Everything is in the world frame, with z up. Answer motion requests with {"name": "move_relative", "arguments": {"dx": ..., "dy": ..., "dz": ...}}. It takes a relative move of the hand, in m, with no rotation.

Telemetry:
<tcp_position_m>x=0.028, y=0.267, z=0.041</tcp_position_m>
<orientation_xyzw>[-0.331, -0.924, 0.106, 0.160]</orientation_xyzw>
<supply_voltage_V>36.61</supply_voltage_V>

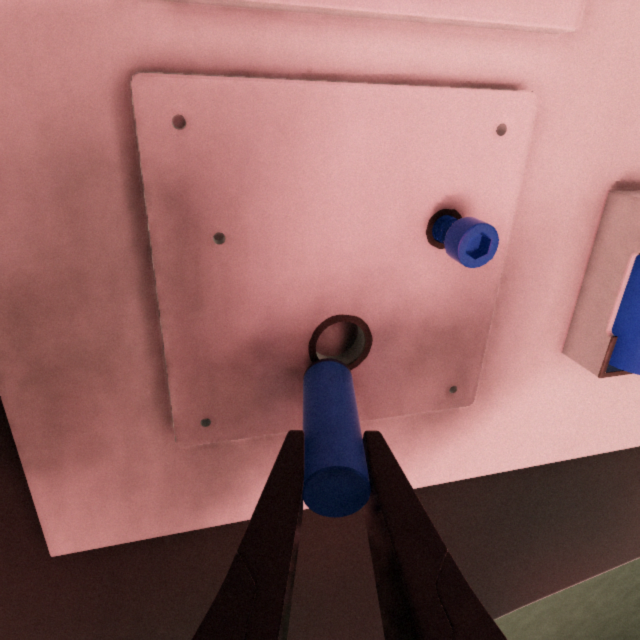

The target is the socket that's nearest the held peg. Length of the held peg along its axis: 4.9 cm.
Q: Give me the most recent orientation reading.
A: [-0.331, -0.924, 0.106, 0.160]
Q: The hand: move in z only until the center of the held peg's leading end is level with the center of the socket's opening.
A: {"name": "move_relative", "arguments": {"dx": 0.000, "dy": 0.000, "dz": -0.004}}
